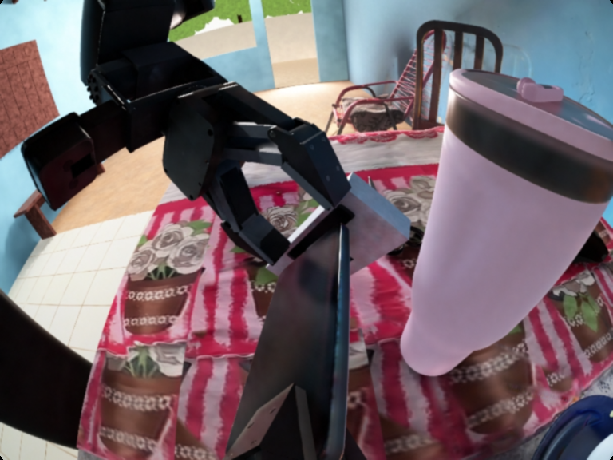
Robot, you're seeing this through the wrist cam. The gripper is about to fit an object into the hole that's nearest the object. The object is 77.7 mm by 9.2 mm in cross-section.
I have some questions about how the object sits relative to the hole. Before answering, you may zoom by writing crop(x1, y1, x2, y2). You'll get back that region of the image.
crop(140, 110, 440, 410)
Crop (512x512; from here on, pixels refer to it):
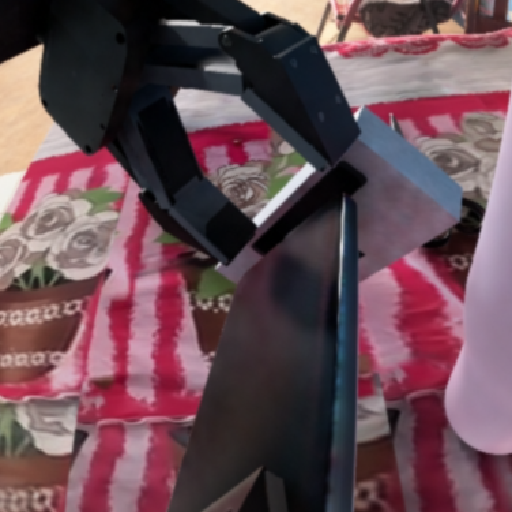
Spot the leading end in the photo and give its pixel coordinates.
[293, 240]
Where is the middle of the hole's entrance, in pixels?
[302, 218]
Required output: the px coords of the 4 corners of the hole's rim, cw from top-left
[252, 245], [338, 163], [365, 184], [274, 259]
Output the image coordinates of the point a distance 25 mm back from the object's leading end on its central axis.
[287, 273]
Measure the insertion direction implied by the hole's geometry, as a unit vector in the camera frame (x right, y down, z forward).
[0.34, -0.67, 0.66]
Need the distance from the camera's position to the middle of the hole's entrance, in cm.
22.0 cm
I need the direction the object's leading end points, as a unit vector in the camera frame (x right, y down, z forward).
[0.13, -0.51, 0.85]
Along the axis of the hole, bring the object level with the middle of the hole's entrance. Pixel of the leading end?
[302, 222]
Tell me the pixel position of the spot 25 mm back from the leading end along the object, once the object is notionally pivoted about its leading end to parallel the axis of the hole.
[275, 280]
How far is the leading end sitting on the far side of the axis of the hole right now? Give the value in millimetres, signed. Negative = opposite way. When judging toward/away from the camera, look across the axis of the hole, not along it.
2.2
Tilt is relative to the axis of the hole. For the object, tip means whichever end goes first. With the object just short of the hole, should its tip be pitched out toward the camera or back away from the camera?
Out toward the camera
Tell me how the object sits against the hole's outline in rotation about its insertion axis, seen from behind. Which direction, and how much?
Clockwise, 6.9 degrees
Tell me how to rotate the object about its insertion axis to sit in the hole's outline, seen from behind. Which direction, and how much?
Counterclockwise, 6.9 degrees
